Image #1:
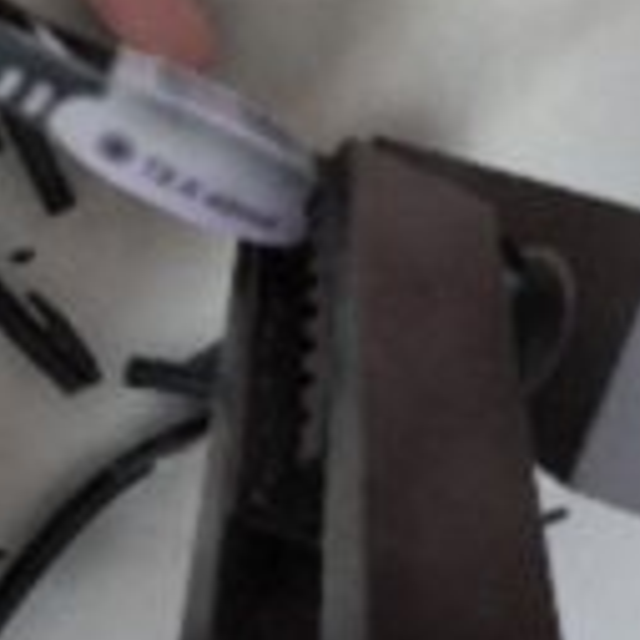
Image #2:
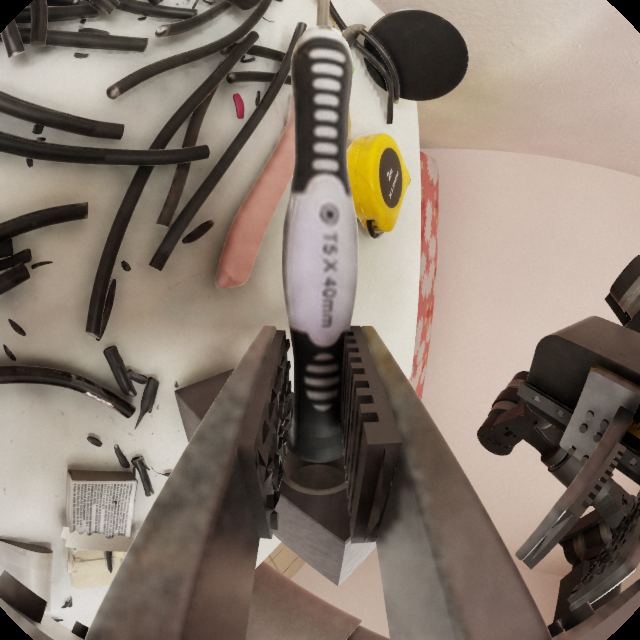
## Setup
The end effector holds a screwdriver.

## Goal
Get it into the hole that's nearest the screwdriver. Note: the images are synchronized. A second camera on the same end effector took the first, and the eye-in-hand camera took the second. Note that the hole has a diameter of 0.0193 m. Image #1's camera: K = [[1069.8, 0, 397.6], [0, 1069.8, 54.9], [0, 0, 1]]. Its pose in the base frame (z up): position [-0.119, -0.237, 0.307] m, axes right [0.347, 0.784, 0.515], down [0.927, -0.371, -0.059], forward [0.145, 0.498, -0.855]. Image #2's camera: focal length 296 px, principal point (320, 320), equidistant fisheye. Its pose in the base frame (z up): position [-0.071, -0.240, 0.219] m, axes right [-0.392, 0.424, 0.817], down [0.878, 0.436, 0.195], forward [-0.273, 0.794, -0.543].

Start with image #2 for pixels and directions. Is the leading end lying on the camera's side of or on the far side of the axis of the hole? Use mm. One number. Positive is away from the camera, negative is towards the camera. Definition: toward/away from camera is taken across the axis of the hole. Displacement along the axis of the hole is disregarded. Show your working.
Image #2: leading end at (318, 443), hole at (318, 462)
Image #1: leading end at (485, 294), hole at (515, 322)
Let g be the gap along the axis, d the offset away from image #2's camera, and s the offset to the right in image #2
s ≈ -0.1 mm
In image #2 it looks 5.4 mm out along the axis: 0.69 g + 0.73 d = 5.4
In image #1 it looks -1.8 mm across the axis (down is positive): -0.75 d - 0.66 s = -1.8
Solving: g = 5.2 mm, d = 2.5 mm
Answer: 2.5
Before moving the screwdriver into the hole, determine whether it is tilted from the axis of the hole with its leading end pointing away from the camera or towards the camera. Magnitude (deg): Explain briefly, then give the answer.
If it were straight, the screwdriver would be seen about 47° from end-on
It's seen about 49° from end-on
Its rear end leans 49 - 47 = 2° away from the camera, so its leading end points towards the camera
Answer: towards, 2°
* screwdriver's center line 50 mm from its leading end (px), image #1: (172, 139)
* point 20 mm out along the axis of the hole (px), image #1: (404, 271)
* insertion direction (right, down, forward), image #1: [0.78, 0.44, 0.44]
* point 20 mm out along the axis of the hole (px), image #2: (319, 405)
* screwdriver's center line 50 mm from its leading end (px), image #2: (320, 249)
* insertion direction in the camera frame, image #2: [-0.01, 0.95, 0.32]
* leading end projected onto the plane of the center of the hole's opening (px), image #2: (318, 456)
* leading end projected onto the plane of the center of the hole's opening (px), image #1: (513, 307)
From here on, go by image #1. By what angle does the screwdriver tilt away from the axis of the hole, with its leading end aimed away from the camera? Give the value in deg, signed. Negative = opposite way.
-1
